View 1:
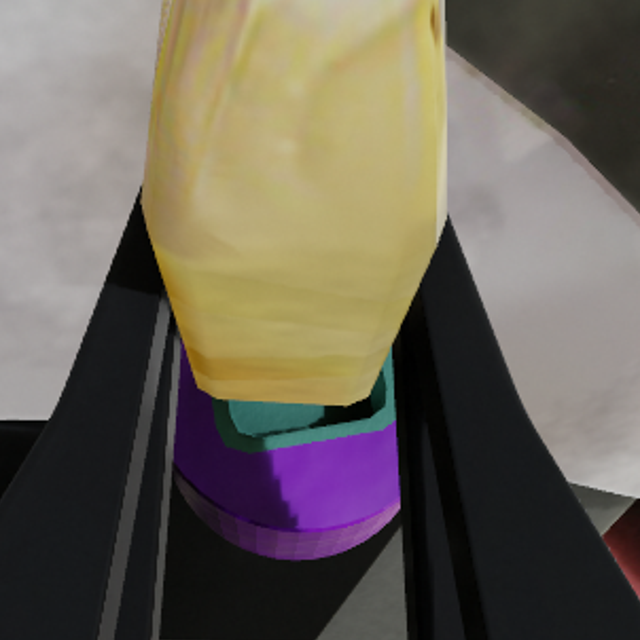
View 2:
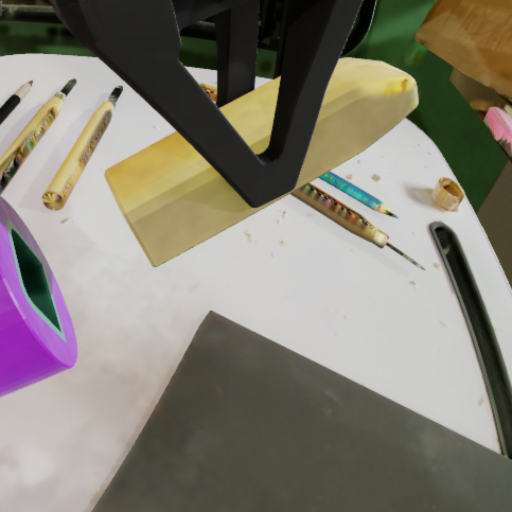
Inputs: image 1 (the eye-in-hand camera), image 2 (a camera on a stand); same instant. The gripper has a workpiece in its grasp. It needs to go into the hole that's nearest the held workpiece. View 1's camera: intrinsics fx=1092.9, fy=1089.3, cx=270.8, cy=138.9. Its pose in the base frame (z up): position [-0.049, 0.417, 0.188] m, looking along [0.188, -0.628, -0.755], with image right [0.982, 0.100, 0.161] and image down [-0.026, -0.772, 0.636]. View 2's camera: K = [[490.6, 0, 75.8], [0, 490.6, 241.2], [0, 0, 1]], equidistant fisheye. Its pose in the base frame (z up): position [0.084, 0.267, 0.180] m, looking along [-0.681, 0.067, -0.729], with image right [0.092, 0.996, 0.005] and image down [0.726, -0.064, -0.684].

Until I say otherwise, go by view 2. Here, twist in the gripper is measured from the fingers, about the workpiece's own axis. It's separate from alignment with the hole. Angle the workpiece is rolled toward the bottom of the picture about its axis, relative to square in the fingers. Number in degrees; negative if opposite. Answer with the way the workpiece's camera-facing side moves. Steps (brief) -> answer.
Across its leading end, its midline runs from (109, 187) to (140, 241)
Square in the fingers, that would run from (109, 188) to (140, 240)
So it's rolled about 2° toward the top of the picture
So: -2
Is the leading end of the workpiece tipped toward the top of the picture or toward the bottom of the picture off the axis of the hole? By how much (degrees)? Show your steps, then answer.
Leading end at (125, 215)
50 mm back along its center line: (273, 135)
If it were straight, that would be at (275, 142)
The difference has a component of 7.3 px toward the top of the picture
At about 3.4 px/mm, that's 7.3 / 3.4 = 2.1 mm
Its rear end leans asin(2.1 / 50) = 2° that way, so its leading end points toward the bottom of the picture
So: 2° down
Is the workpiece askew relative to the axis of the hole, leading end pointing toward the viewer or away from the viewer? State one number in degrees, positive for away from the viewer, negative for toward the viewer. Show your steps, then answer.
Leading end at (125, 215)
50 mm back along its center line: (273, 135)
If it were straight, that would be at (275, 142)
The difference has a component of 1.5 px toward the viewer
At about 1.07 px/mm, that's 1.5 / 1.07 = 1.4 mm
Its rear end leans asin(1.4 / 50) = 2° that way, so its leading end points away from the viewer
So: 2
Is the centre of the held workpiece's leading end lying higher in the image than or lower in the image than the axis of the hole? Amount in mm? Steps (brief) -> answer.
Leading end at (125, 215), hole at (34, 277)
Gap along the axis ≈ 31.9 mm
Pushed straight in, it lands at (28, 263)
Its miss has a component of 15.7 px toward the top of the picture
Scale that way ≈ 3.38 px/mm
Offset = 15.7 / 3.38 = 4.6 mm
So: 4.6 mm higher
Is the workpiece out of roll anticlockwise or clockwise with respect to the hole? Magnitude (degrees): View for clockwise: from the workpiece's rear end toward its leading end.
13° clockwise
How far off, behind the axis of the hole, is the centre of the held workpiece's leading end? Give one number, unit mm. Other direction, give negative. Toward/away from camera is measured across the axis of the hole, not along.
0.7
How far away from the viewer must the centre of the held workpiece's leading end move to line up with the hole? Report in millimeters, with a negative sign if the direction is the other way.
-0.7
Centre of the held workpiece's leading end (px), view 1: (285, 330)
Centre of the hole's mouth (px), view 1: (301, 364)
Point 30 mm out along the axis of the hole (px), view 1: (307, 313)
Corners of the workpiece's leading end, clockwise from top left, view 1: (202, 256), (376, 264), (374, 408), (190, 398)
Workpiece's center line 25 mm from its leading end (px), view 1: (288, 284)
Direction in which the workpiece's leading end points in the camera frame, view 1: [0.00, 0.40, 0.92]
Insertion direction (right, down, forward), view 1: [-0.01, 0.45, 0.90]
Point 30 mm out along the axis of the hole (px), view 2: (126, 233)
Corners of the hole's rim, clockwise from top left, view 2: (8, 222), (41, 263), (61, 332), (26, 296)
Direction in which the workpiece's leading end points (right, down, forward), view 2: [-0.87, 0.47, 0.15]
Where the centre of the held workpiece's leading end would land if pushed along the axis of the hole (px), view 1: (282, 382)
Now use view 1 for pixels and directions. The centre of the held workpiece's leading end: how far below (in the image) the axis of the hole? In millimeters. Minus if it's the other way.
3.2
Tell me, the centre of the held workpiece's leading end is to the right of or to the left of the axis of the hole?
Left
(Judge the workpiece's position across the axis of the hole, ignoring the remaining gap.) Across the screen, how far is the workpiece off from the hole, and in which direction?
3.4 mm to the left
